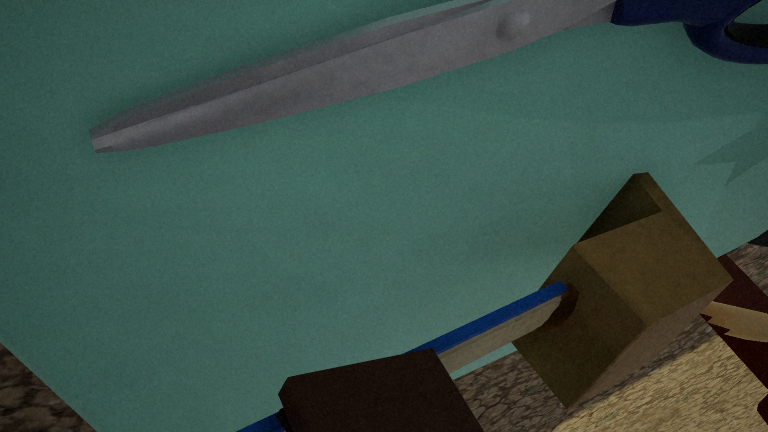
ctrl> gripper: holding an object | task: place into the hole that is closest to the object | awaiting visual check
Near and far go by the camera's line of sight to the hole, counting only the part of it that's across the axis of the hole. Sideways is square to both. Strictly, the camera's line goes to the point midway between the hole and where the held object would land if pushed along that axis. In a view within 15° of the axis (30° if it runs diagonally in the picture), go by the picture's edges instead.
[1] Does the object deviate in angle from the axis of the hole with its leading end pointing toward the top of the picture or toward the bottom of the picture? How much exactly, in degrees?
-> Up, 1°

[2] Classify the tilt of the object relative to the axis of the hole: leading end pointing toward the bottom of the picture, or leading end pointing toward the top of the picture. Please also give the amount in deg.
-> Up, 1°

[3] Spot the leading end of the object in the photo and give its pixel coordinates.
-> [552, 301]

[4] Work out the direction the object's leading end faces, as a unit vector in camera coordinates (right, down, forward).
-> [0.72, -0.21, 0.66]

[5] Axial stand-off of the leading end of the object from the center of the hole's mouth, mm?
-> 0.8 mm

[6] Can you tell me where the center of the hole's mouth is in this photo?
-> [557, 308]

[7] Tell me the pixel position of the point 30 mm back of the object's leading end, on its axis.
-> [460, 346]

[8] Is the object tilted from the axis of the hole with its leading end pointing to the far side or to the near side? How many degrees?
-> 0°

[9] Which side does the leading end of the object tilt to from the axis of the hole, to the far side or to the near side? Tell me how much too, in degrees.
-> 0°

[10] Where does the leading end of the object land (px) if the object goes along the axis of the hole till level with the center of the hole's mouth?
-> [554, 300]

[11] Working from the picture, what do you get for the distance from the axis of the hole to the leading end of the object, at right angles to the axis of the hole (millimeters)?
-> 1.7 mm
